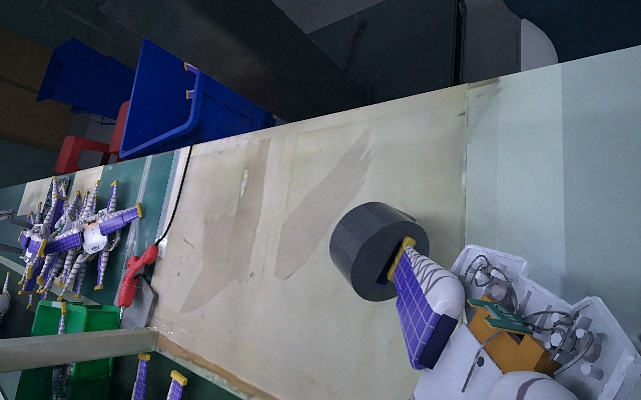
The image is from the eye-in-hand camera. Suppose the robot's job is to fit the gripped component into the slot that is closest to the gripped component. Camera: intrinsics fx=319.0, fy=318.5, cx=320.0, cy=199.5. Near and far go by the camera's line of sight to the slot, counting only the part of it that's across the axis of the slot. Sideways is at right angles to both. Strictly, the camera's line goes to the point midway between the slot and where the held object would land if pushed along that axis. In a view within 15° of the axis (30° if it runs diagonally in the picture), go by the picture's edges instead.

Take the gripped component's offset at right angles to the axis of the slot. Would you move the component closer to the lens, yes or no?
No
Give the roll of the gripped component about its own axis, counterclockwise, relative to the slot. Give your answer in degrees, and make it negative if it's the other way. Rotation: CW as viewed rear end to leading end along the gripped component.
2
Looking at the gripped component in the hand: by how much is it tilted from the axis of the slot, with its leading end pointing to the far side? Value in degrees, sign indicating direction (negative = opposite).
30
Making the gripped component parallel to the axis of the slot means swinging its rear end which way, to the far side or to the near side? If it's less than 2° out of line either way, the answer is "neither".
Far side
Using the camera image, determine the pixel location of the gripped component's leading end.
(399, 257)
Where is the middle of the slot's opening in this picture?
(392, 263)
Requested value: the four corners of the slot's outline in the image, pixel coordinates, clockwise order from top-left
(399, 240), (409, 243), (385, 285), (375, 282)
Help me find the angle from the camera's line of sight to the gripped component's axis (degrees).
19°
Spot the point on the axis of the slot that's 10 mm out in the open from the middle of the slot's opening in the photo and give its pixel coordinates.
(398, 269)
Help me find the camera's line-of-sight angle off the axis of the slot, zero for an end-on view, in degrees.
48°
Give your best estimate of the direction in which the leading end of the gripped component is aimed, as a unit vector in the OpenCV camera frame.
[0.07, -0.11, 0.99]
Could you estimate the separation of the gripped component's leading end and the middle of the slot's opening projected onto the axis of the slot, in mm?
10.4 mm
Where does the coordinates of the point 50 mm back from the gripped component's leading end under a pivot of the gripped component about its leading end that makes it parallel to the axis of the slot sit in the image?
(439, 292)
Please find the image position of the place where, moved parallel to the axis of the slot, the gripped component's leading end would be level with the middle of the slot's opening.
(393, 251)
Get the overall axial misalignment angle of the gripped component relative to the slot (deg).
31°
